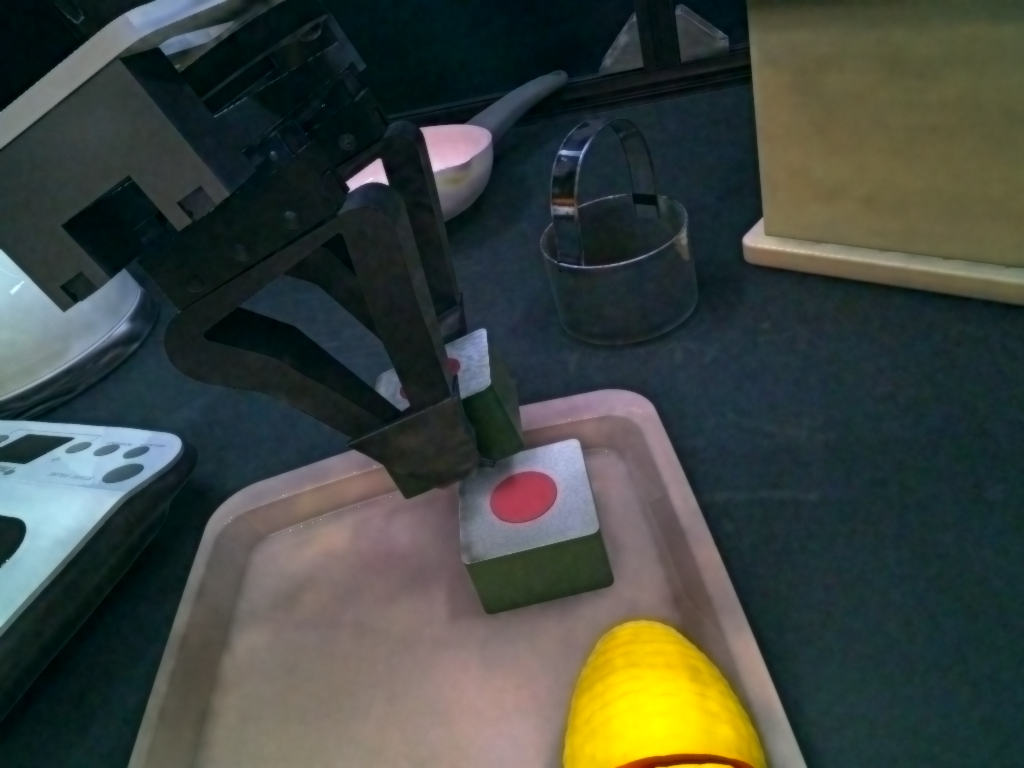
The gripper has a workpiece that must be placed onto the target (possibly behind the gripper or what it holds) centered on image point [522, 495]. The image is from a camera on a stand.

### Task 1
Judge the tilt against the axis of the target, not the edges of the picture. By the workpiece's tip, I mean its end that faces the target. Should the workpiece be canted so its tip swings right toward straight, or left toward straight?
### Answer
Left
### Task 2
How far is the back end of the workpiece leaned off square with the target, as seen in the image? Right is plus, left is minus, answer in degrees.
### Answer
-8°
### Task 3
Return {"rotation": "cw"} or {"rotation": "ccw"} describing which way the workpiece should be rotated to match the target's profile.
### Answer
{"rotation": "cw"}
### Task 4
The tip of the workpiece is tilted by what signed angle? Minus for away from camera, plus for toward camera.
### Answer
+9°
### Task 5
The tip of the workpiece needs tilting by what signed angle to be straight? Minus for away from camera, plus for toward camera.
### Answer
-9°
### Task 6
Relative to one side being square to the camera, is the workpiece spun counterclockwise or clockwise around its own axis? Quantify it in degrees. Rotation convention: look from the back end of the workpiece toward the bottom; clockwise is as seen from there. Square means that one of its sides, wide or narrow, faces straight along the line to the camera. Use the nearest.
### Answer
Clockwise, 15°
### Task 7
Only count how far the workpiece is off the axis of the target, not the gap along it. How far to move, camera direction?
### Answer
23.3 mm toward the camera.
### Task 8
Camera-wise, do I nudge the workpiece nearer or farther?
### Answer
nearer
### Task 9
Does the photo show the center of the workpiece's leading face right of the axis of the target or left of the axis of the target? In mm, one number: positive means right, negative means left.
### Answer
-9.9
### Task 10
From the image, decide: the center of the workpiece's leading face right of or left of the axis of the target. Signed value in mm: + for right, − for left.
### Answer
-9.9
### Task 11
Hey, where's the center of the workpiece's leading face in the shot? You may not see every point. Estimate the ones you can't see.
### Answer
[464, 440]
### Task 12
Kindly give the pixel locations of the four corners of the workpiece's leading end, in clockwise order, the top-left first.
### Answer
[411, 431], [516, 385], [526, 452], [404, 503]
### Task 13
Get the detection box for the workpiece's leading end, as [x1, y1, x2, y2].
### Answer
[404, 385, 526, 503]
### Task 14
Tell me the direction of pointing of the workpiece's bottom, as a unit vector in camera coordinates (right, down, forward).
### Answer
[0.42, 0.79, 0.44]
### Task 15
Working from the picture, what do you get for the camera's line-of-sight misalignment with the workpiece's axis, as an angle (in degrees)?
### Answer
62°
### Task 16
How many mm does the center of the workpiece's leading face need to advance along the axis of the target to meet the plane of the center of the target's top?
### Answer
6.0 mm
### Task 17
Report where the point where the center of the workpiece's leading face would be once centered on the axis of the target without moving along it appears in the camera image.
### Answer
[517, 479]
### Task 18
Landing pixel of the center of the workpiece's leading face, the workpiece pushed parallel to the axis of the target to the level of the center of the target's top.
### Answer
[470, 455]
